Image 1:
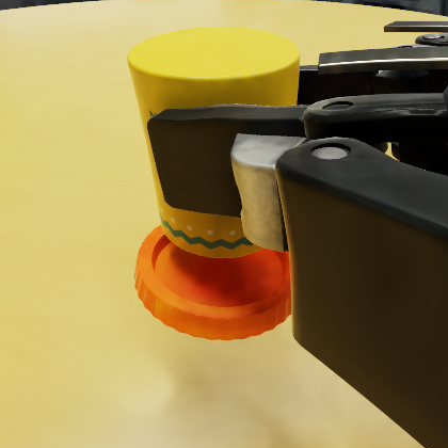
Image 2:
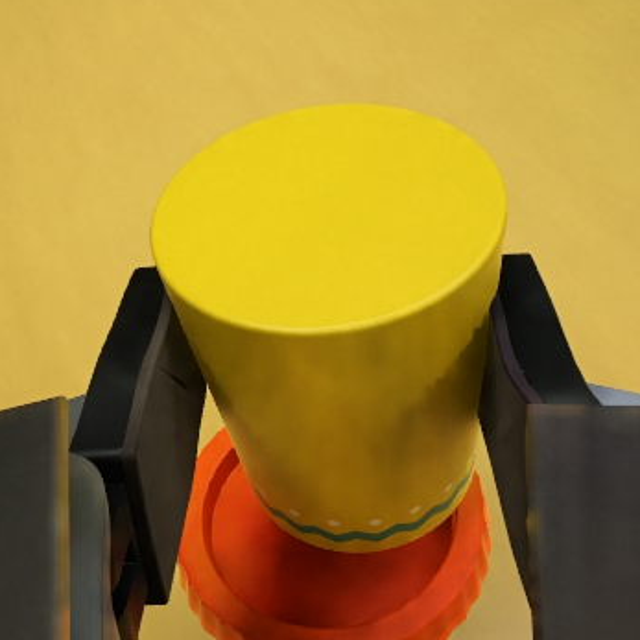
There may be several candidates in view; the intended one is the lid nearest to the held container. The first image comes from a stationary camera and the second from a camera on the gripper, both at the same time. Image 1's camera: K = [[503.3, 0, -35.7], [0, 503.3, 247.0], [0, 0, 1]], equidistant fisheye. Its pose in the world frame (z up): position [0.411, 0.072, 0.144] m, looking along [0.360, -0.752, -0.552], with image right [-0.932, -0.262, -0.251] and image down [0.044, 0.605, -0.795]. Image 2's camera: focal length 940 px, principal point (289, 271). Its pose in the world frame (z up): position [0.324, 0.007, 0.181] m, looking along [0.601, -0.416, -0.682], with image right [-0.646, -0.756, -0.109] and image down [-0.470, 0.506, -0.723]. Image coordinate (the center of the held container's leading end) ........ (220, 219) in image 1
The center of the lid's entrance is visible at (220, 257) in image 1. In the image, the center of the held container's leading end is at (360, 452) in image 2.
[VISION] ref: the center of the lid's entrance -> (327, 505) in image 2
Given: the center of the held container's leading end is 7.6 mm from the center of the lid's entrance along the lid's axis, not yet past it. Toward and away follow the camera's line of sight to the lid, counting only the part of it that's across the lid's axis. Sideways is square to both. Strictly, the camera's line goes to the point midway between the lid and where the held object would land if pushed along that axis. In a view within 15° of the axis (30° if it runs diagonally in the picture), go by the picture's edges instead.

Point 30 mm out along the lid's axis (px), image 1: (223, 160)
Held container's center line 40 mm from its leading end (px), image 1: (215, 83)
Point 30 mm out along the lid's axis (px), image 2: (309, 380)
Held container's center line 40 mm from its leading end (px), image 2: (332, 258)
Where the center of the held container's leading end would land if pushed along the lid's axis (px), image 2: (363, 480)
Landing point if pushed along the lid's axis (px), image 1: (219, 241)
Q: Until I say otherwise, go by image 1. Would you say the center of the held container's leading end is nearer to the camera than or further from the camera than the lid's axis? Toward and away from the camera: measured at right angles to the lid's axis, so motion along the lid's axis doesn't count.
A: Further
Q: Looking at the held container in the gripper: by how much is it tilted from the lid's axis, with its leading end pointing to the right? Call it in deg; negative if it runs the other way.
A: 1
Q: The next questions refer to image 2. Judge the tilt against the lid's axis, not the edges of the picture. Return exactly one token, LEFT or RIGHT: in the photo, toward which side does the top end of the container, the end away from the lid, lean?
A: LEFT
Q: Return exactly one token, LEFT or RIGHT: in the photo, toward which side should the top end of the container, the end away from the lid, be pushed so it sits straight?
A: RIGHT
